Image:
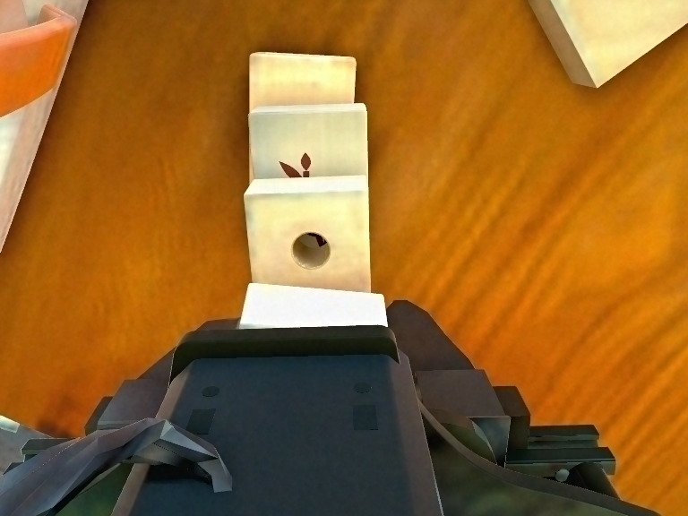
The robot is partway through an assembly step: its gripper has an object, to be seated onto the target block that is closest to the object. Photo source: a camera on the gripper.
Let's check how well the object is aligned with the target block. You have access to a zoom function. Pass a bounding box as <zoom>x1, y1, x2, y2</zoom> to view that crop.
<zoom>100, 140, 460, 500</zoom>
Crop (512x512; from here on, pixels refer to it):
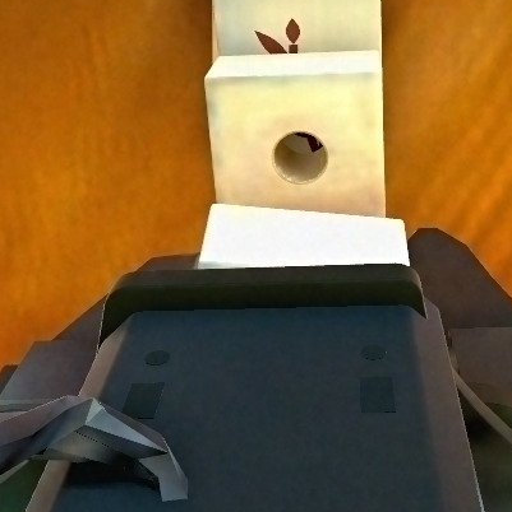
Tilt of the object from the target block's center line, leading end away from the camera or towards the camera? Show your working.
Leading end at (300, 284)
10 mm back along its center line: (298, 323)
If it were straight, that would be at (296, 314)
The difference has a component of 9.5 px away from the camera
At about 5.63 px/mm, that's 9.5 / 5.63 = 1.7 mm
Its rear end leans asin(1.7 / 10) = 10° that way, so its leading end points towards the camera
Answer: Towards
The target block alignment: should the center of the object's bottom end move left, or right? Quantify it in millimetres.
3.9 mm left
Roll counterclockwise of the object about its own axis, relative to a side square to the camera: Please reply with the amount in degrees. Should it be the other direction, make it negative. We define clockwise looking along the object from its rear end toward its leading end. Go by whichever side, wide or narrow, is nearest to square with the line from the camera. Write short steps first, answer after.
Across its leading end, its midline runs from (207, 276) to (391, 291)
Square to the camera, that would run from (207, 280) to (392, 287)
So it's rolled about 3° clockwise
Answer: -3
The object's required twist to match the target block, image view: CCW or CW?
CCW
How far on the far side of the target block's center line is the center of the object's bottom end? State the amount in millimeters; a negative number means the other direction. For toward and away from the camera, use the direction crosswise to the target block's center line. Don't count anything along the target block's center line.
17.6
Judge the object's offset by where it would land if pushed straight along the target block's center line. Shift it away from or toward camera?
Toward
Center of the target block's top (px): (297, 153)
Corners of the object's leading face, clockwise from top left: (211, 201), (404, 218), (380, 357), (205, 344)
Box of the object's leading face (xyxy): [205, 201, 404, 357]
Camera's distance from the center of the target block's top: 15.2 cm
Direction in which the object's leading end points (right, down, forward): [-0.02, -0.50, 0.86]
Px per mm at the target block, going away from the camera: 5.4
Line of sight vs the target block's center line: 19°
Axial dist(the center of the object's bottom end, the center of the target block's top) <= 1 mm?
No
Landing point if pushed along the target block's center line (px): (305, 246)
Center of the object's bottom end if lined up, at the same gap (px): (291, 183)
